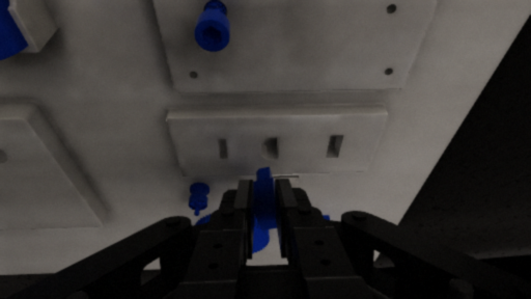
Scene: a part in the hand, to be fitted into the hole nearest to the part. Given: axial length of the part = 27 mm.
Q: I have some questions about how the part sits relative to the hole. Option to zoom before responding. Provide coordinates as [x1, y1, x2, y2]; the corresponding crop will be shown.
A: [200, 120, 320, 240]
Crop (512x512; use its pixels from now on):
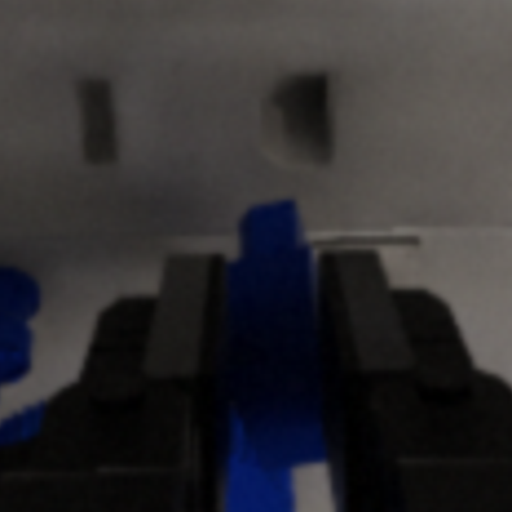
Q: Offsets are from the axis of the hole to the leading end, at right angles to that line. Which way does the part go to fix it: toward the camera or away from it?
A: Toward the camera, 7 mm.
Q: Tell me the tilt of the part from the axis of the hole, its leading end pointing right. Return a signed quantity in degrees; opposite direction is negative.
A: 0
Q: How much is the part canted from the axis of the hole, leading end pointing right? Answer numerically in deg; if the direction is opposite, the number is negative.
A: 0
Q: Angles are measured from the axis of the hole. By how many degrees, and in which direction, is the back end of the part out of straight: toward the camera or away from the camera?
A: 5°, toward the camera
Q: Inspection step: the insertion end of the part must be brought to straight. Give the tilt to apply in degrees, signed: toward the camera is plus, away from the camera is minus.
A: 5°
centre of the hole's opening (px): (298, 123)
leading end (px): (280, 246)
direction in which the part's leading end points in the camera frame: [-0.04, -0.68, 0.74]
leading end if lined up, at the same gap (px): (304, 209)
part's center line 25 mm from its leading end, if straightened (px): (289, 414)
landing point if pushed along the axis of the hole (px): (275, 160)
